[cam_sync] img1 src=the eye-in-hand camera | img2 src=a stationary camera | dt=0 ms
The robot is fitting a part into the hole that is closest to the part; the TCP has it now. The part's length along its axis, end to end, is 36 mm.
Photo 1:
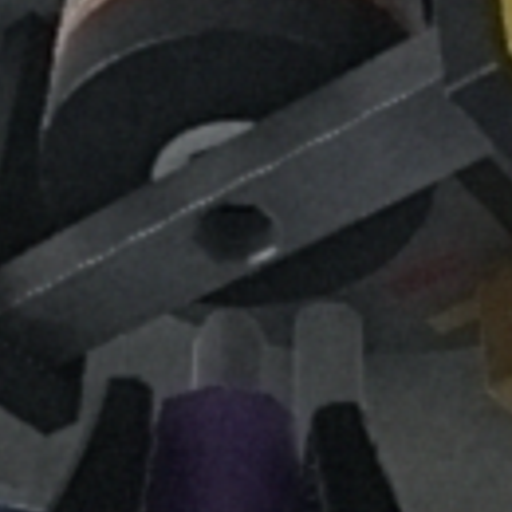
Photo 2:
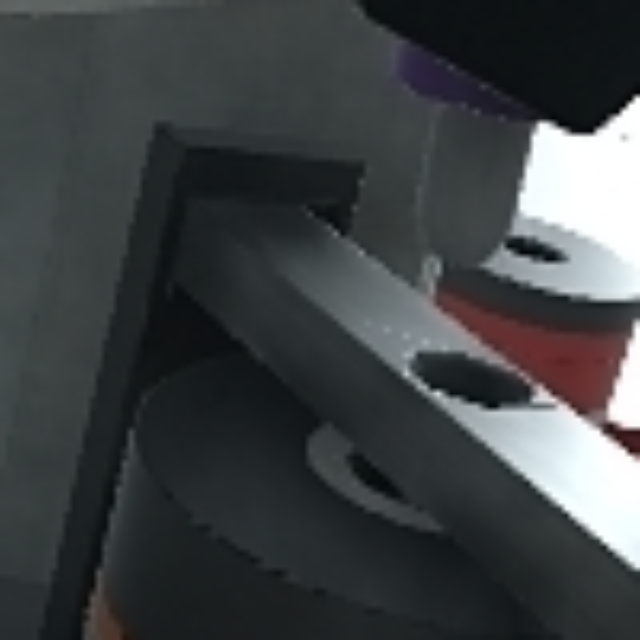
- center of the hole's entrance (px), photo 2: (470,378)
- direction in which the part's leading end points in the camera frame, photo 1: [0.01, -0.78, 0.62]
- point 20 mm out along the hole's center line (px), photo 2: (536,164)

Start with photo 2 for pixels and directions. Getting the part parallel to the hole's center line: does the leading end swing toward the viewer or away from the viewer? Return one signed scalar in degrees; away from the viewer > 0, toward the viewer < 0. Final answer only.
0.6

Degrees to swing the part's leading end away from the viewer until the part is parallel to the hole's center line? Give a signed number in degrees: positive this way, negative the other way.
0.6
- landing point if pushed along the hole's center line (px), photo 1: (233,257)

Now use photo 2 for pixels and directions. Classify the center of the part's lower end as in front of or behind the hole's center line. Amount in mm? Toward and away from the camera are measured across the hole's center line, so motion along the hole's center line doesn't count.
0.1 mm behind

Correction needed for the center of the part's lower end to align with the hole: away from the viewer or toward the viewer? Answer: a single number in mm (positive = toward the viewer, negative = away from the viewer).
0.1
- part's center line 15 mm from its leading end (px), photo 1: (225,428)

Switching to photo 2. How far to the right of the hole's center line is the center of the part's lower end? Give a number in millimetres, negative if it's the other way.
-4.3

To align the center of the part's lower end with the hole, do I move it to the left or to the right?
right
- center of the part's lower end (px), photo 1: (231,321)
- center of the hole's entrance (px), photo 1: (236,234)
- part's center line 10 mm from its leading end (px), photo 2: (480,144)

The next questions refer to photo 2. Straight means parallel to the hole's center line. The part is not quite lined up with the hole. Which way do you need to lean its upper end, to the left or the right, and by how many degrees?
To the right, 3.9°

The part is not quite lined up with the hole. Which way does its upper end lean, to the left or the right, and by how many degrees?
To the left, 3.9°
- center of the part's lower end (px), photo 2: (455,256)
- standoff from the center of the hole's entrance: 10.3 mm
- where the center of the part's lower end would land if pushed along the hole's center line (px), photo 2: (424,364)
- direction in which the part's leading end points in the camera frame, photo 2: [-0.22, 0.93, 0.30]
